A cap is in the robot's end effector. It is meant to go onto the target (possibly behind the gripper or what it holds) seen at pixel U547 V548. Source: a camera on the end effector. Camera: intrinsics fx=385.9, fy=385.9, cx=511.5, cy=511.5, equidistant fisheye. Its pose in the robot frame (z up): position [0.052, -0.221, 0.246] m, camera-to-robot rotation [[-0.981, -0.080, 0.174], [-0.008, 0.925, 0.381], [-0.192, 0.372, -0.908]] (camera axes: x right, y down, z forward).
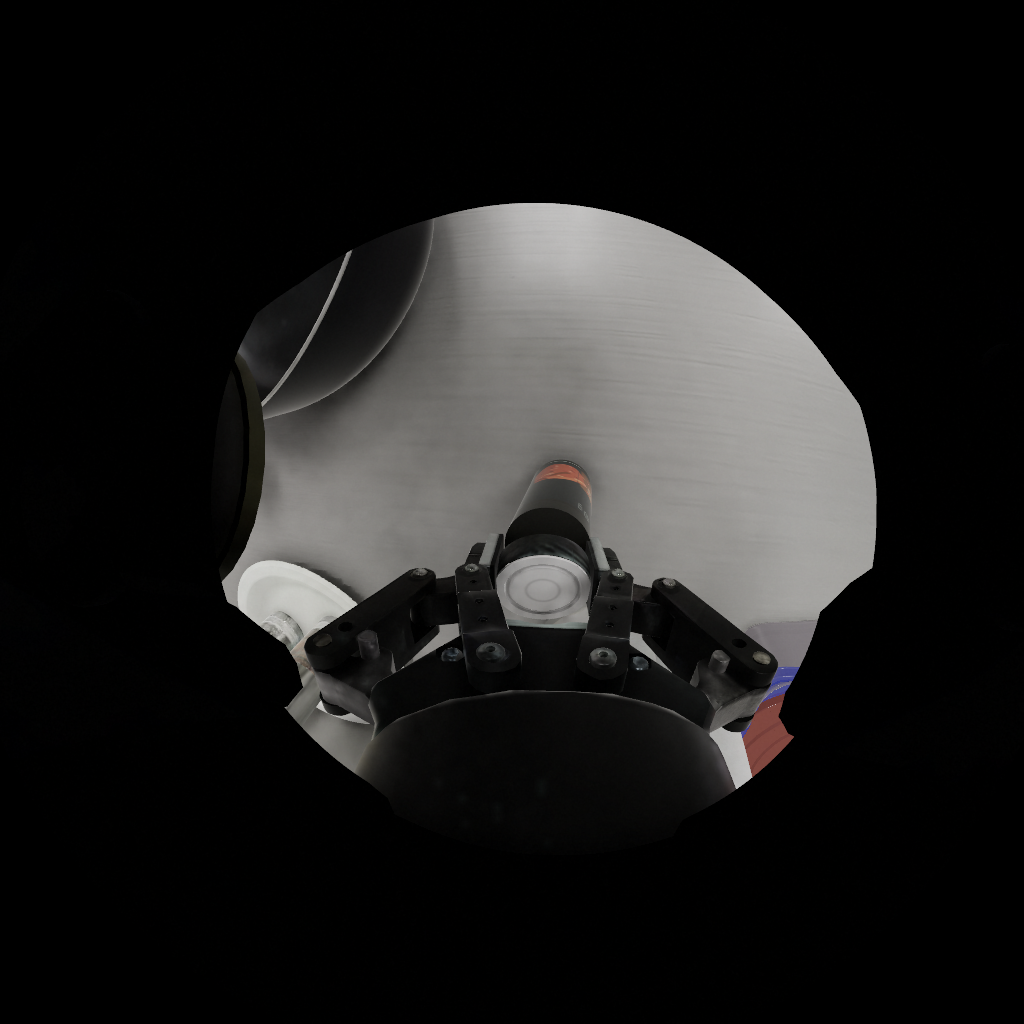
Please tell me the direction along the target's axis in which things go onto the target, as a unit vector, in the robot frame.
[0.00, 0.00, -1.00]
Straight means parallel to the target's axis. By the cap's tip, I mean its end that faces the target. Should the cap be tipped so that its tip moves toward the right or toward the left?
Its tip should move toward the right.
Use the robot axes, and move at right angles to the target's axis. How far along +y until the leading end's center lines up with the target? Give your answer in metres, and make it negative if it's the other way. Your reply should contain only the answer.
-0.0036
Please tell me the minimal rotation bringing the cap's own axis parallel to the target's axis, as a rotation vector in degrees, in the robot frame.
[16, 7, 0]
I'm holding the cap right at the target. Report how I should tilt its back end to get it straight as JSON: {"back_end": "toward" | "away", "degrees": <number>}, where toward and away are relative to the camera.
{"back_end": "toward", "degrees": 15}
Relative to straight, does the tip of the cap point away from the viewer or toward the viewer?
toward
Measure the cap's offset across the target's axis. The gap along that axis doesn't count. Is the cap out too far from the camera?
Yes
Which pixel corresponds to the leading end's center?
(543, 568)
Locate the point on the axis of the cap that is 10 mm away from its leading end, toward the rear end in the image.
(542, 585)
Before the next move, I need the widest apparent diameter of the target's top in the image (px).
88 px
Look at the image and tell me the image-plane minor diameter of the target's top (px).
77 px
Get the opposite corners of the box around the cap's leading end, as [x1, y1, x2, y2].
[497, 534, 589, 597]
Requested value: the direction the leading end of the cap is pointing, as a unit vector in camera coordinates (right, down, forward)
[0.07, -0.62, 0.78]
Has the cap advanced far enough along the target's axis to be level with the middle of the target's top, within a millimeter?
No
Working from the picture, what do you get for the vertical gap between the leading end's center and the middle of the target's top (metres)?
0.0122 m
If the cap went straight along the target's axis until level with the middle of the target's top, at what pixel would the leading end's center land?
(546, 555)
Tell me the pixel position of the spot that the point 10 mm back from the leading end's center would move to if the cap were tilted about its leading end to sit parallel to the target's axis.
(540, 580)
